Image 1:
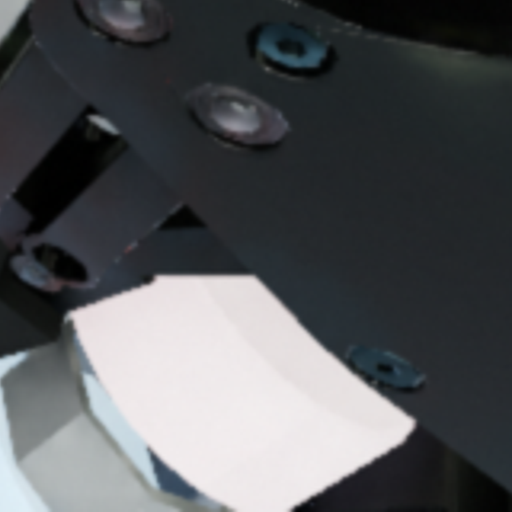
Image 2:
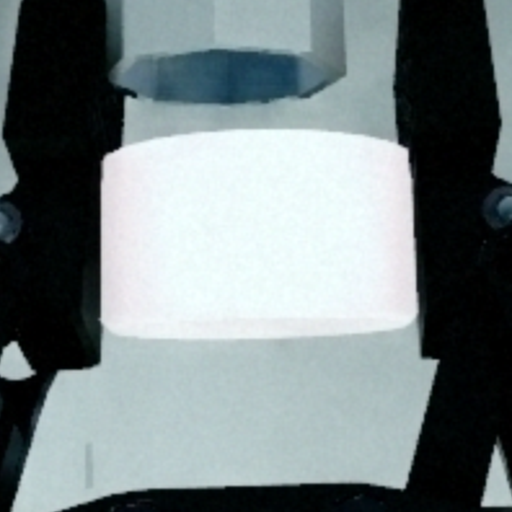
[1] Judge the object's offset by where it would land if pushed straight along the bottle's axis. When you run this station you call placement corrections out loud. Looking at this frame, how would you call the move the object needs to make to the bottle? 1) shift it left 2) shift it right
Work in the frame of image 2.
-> 1

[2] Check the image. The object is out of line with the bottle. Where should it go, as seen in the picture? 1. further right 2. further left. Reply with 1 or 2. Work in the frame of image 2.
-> 2

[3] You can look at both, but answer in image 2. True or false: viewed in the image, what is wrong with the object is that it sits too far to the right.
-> True

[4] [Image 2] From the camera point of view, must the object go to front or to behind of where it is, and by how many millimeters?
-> To behind, 2.0 mm
